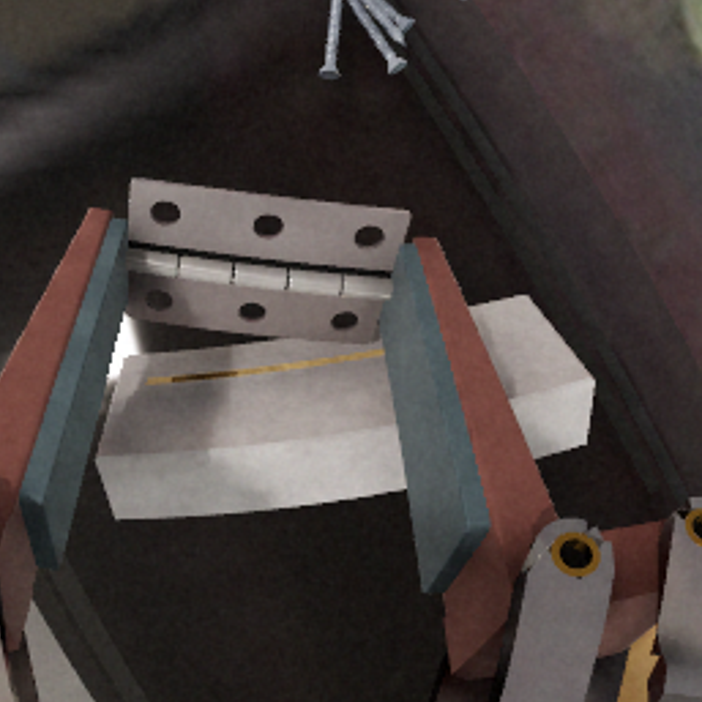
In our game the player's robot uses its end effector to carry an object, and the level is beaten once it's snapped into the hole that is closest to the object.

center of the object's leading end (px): (248, 332)
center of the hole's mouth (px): (293, 365)
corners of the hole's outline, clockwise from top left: (171, 376), (414, 343), (416, 348), (170, 382)
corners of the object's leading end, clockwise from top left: (126, 313), (369, 341), (370, 345), (125, 317)
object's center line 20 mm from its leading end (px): (262, 255)
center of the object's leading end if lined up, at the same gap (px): (288, 330)
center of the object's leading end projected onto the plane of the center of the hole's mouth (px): (254, 367)
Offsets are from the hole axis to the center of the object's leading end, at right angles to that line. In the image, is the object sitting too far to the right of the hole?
No
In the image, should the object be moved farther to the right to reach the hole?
Yes
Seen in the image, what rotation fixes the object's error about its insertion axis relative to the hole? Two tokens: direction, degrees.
anticlockwise 3
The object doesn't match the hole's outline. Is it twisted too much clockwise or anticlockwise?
clockwise
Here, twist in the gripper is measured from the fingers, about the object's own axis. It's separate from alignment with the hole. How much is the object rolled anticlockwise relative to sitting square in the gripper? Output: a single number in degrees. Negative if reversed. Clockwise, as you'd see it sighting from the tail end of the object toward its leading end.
-1
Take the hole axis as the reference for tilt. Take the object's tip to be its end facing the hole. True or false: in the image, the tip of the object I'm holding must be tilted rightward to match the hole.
True
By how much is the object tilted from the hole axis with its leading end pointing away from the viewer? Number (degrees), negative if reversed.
+15
